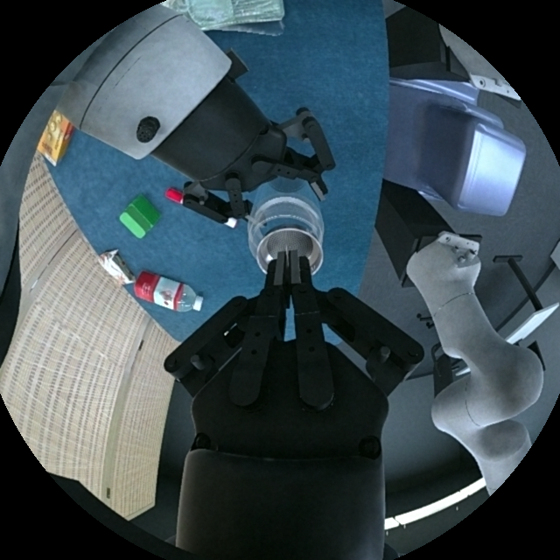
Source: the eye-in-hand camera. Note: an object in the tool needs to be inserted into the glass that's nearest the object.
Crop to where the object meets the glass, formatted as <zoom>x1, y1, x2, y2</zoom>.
<zoom>220, 200, 340, 320</zoom>
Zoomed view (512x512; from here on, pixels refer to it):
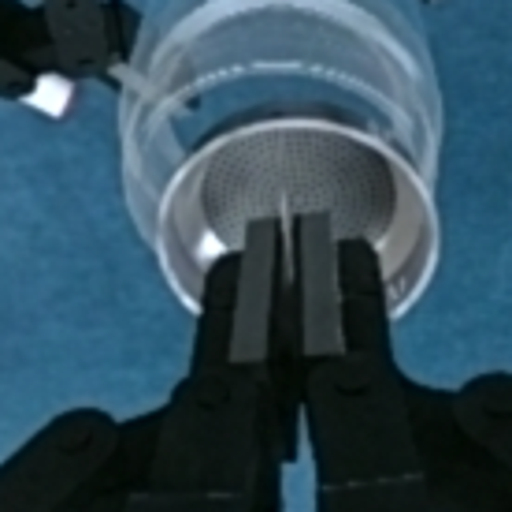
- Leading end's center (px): (298, 199)
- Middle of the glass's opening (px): (278, 195)
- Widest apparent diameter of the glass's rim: 281 px
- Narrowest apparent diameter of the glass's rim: 215 px
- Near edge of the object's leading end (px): (301, 102)
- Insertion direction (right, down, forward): [0.04, -0.75, 0.66]
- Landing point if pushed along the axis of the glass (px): (298, 186)

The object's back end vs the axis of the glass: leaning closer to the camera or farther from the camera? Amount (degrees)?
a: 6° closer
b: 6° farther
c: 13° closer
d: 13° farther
a

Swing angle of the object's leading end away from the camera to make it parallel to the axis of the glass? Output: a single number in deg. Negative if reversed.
-6

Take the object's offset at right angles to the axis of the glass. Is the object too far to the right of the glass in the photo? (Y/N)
Y

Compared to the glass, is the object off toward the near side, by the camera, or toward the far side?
Toward the near side, 2.3 mm.

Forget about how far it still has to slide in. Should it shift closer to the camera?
No
